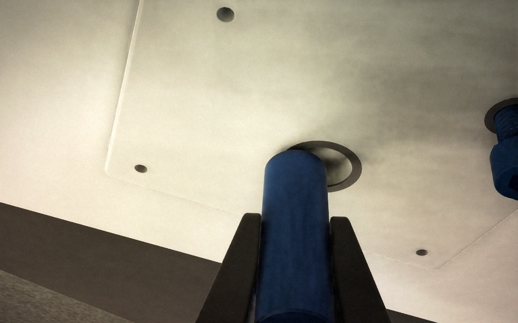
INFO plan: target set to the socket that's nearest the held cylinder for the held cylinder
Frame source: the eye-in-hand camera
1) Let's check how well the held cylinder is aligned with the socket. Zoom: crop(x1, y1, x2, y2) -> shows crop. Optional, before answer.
crop(140, 33, 430, 323)
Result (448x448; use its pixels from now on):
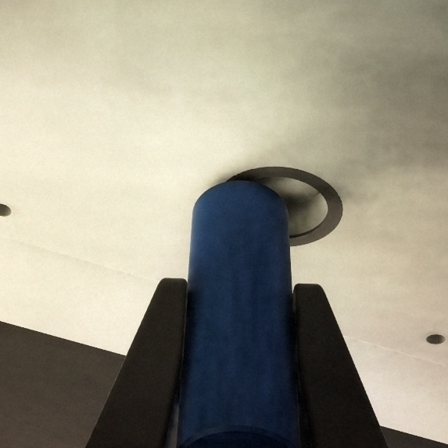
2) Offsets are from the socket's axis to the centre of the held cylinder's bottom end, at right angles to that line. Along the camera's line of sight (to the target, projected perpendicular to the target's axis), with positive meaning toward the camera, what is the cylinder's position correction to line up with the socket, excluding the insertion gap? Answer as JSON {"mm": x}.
{"mm": -1}
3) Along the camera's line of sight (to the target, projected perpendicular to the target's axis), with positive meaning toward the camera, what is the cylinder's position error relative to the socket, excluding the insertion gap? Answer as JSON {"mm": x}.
{"mm": 1}
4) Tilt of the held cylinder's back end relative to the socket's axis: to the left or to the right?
Right
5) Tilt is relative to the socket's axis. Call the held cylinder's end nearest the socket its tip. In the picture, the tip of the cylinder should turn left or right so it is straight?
right
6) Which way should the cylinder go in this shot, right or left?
It should go right.
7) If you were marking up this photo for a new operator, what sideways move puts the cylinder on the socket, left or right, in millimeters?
Right, 6 mm
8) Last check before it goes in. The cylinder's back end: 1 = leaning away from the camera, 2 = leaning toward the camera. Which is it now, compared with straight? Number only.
2
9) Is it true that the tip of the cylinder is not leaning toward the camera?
Yes
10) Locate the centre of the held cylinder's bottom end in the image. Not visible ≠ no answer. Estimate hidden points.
[240, 215]
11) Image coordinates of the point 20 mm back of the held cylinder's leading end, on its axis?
[239, 301]
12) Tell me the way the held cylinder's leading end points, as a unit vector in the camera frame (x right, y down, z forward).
[0.05, -0.65, 0.76]
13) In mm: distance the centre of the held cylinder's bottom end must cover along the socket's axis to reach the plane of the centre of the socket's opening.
3 mm
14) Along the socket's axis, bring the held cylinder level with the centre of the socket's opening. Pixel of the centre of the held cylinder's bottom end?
[241, 203]
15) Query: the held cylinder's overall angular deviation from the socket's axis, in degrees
11°
